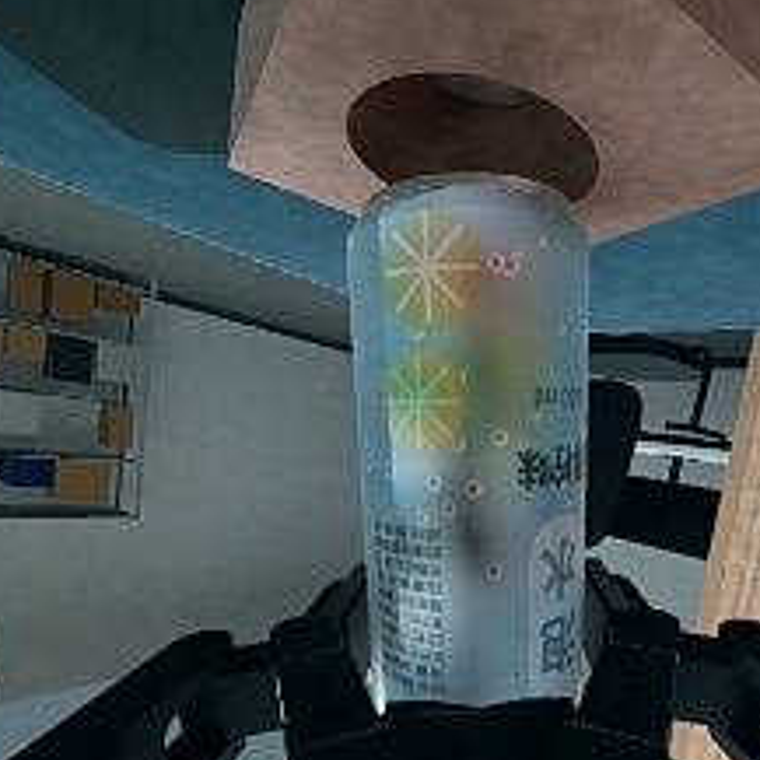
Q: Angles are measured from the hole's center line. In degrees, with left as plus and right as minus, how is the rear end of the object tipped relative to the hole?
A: -10°
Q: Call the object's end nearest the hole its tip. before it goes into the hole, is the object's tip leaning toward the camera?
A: yes
